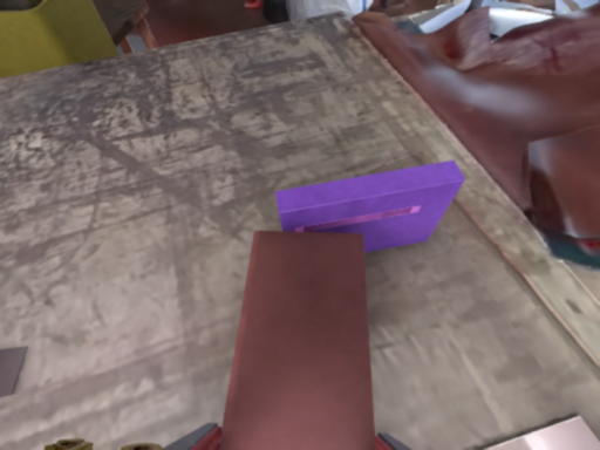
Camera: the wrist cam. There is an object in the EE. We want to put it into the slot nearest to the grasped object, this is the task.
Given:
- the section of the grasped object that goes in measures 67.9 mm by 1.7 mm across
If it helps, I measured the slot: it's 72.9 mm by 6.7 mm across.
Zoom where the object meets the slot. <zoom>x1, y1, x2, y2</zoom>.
<zoom>140, 110, 480, 450</zoom>
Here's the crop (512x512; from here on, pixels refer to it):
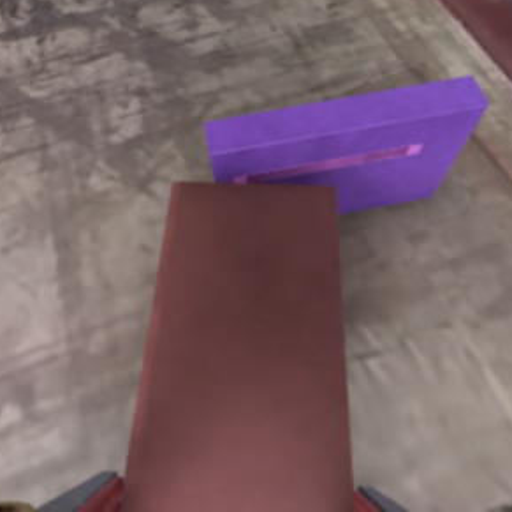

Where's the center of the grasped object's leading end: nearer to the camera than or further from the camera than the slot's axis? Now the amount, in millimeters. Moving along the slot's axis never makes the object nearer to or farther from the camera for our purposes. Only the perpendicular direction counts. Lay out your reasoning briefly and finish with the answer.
Leading end at (253, 182), slot at (327, 165)
Gap along the axis ≈ 6.7 mm
Pushed straight in, it lands at (251, 169)
Its miss has a component of 15.5 px nearer to the camera
Scale that way ≈ 1.18 px/mm
Offset = 15.5 / 1.18 = 13.1 mm
So: nearer, 13.1 mm

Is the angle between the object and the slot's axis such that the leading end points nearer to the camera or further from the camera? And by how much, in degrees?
further, 3 degrees

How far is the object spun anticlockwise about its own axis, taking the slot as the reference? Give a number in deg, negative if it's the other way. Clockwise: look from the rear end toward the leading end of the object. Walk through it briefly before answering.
Across its leading end, its midline runs from (174, 179) to (334, 186)
Matched to the slot, that would run from (175, 181) to (335, 184)
So it's rolled about 3° clockwise
So: -3

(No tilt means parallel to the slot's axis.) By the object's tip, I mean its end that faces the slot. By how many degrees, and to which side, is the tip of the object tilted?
13° to the right

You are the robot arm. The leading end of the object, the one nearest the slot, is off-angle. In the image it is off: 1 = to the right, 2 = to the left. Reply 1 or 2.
1
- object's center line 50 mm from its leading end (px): (247, 302)
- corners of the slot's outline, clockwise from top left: (246, 175), (409, 146), (406, 154), (247, 183)
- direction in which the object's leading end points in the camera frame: [0.06, -0.84, 0.53]
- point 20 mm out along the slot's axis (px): (340, 204)
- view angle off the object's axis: 59 degrees
